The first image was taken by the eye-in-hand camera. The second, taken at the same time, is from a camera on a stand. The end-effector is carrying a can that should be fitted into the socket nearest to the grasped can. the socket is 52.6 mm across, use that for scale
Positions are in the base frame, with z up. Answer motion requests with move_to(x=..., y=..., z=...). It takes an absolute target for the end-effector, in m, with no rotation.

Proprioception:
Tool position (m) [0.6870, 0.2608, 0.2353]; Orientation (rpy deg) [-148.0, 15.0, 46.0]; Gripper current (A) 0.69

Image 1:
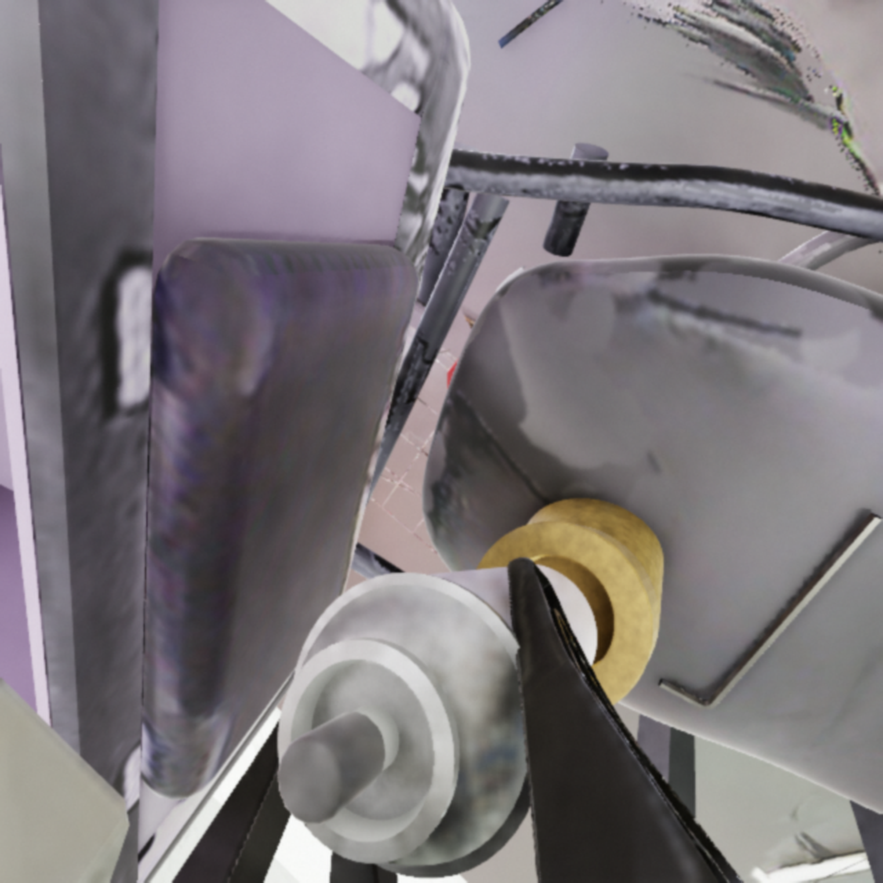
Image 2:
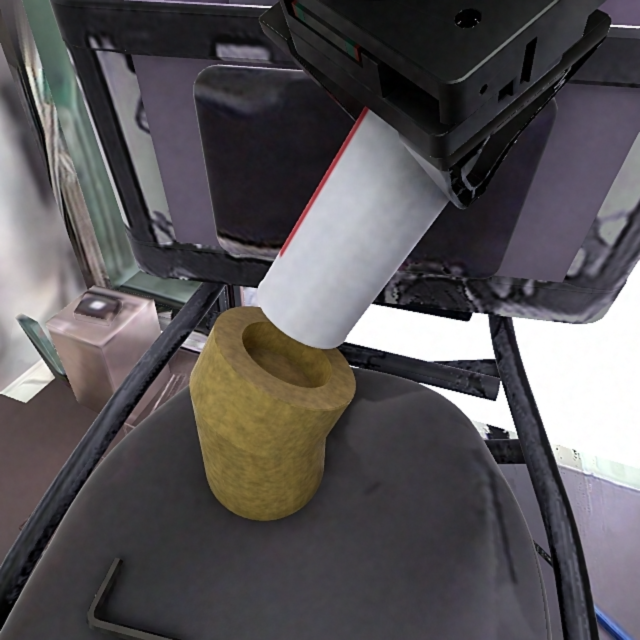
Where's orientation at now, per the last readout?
[-148.0, 15.0, 46.0]
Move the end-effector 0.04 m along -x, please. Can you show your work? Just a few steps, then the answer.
Now at [0.6870, 0.2608, 0.2353]
Move by [-0.0400, 0.0000, 0.0000]
x: 0.6870 - 0.0400 = 0.6470
y: 0.2608 + 0.0000 = 0.2608
z: 0.2353 + 0.0000 = 0.2353
So: move_to(x=0.6470, y=0.2608, z=0.2353)
